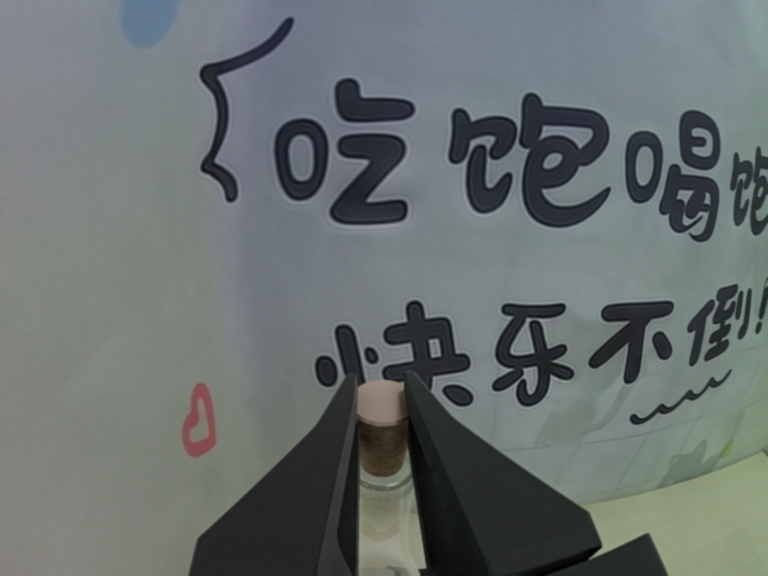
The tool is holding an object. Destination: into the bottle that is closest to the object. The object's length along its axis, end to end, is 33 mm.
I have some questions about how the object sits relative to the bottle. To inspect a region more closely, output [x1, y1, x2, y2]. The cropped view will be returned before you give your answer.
[290, 370, 460, 540]
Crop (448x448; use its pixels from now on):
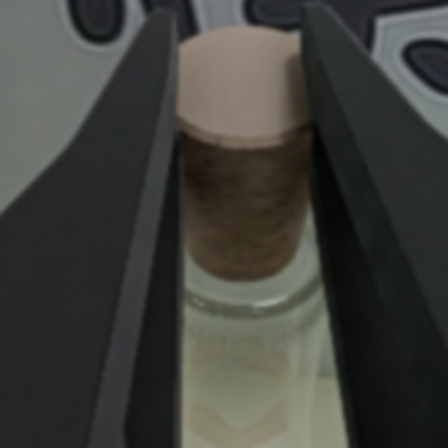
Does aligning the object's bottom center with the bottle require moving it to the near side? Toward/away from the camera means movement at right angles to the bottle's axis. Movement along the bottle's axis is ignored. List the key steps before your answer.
Bottom at x=242, y=241, bottle at x=243, y=241
Gap along the axis ≈ 2.0 mm
Pushed straight in, it lands at x=242, y=249
Its miss has a component of 7.9 px to the near side
Scale that way ≈ 4.96 px/mm
Offset = 7.9 / 4.96 = 1.6 mm
=> no
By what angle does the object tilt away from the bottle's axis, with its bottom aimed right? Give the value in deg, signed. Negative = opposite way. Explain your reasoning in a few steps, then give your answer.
Bottom at x=242, y=241
30 mm back along its center line: x=245, y=98
If it were straight, that would be at x=246, y=93
The difference has a component of 0.6 px left
At about 7.93 px/mm, that's 0.6 / 7.93 = 0.1 mm
Its back end leans asin(0.1 / 30) = 0° that way
=> 0
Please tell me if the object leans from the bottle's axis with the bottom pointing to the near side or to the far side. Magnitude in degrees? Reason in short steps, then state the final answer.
If it were straight, the object would be seen about 40° from end-on
It's seen about 38° from end-on
Its back end leans 40 - 38 = 2° to the near side, so its bottom points to the far side
=> far side, 2 degrees
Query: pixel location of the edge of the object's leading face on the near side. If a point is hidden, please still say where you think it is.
x=241, y=286
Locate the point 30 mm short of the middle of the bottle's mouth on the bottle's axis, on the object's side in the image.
x=247, y=96
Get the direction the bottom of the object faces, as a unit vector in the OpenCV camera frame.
[-0.02, 0.92, 0.38]
